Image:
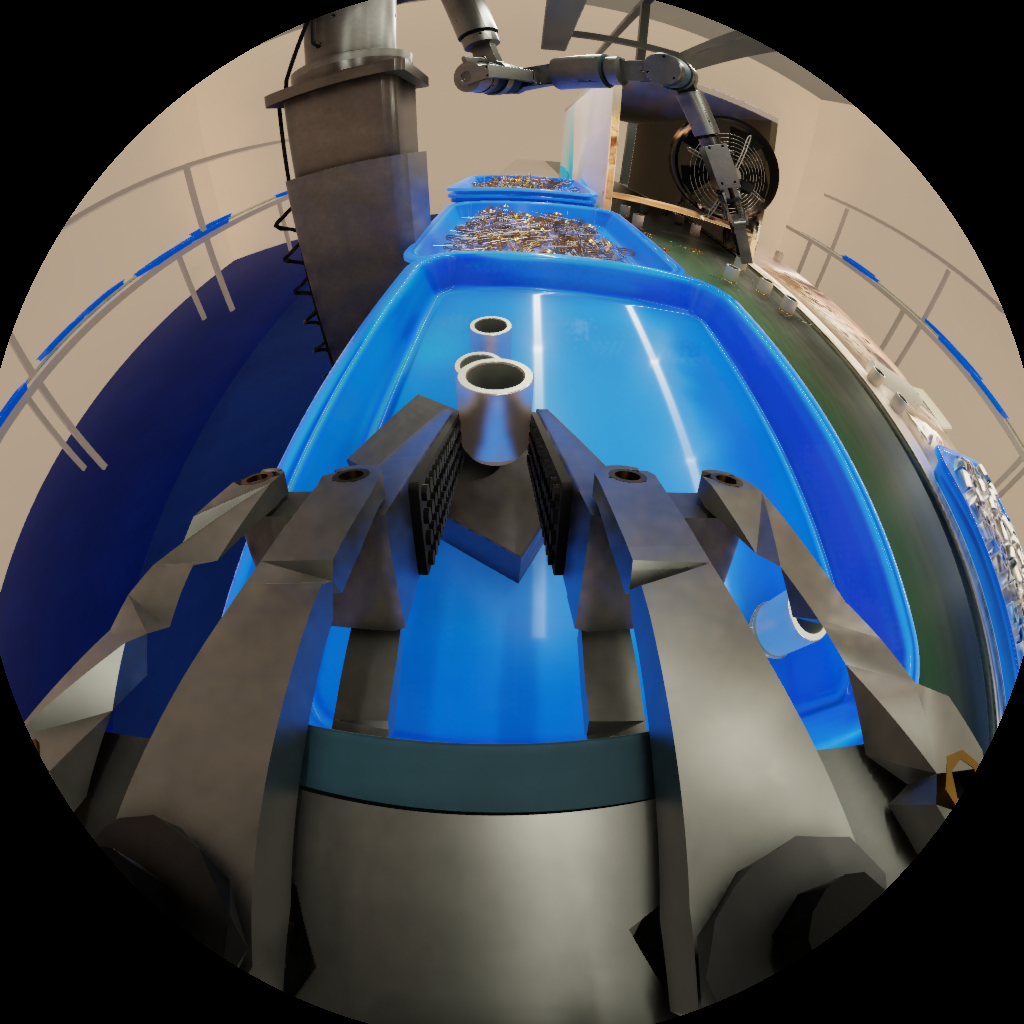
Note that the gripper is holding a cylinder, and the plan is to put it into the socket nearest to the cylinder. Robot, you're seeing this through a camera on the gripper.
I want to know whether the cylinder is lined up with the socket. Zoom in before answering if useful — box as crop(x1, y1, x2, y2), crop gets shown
crop(370, 340, 570, 540)
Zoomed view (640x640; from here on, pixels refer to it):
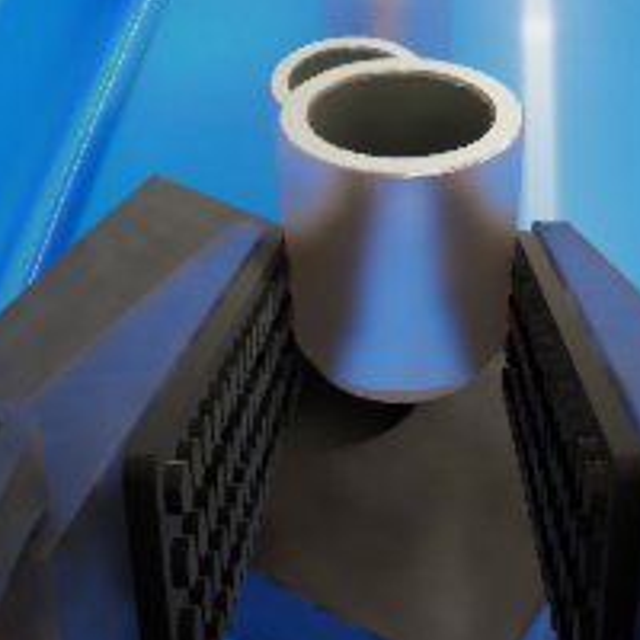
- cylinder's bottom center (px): [401, 343]
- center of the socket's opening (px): [324, 365]
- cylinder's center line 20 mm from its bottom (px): [400, 200]
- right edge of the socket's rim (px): [431, 359]
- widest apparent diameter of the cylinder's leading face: 181 px
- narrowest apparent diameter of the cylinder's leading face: 115 px
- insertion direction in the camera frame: [-0.03, 0.54, 0.84]
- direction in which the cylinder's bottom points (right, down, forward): [-0.03, 0.64, 0.77]
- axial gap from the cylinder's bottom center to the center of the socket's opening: 11.7 mm
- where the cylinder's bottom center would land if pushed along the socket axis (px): [401, 407]

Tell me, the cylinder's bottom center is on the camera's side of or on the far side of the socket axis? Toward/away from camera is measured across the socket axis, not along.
camera's side

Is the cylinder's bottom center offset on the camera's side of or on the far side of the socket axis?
camera's side

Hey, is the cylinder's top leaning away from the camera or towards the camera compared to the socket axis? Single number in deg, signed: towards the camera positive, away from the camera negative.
-7

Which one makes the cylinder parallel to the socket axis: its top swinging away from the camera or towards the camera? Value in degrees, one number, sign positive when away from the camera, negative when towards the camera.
-7

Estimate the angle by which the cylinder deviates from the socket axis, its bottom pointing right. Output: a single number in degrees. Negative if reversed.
-1
